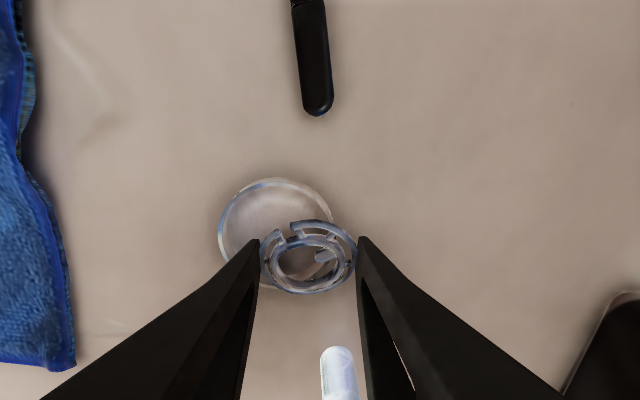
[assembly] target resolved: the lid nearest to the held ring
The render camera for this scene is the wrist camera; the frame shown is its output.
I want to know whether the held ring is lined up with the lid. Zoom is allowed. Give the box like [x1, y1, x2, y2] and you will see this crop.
[100, 50, 430, 380]
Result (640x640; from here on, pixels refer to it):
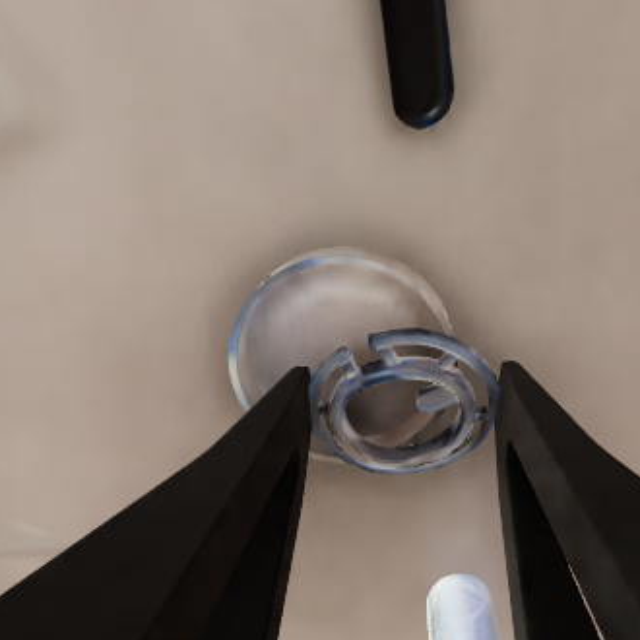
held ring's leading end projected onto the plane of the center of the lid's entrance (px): [400, 385]
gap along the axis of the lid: 7.2 mm
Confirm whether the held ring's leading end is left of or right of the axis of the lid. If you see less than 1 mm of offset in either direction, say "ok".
right
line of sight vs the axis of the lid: 27 degrees
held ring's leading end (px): [400, 402]
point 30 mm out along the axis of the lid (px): [323, 450]
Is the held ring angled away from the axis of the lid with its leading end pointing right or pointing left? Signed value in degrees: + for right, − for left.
-2
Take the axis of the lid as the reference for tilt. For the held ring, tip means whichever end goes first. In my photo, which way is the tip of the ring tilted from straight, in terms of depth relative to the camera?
Toward the camera
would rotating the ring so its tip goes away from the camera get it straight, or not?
yes
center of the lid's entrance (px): [343, 366]
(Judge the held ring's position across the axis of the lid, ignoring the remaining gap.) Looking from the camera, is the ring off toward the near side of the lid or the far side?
Far side
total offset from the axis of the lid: 12.7 mm
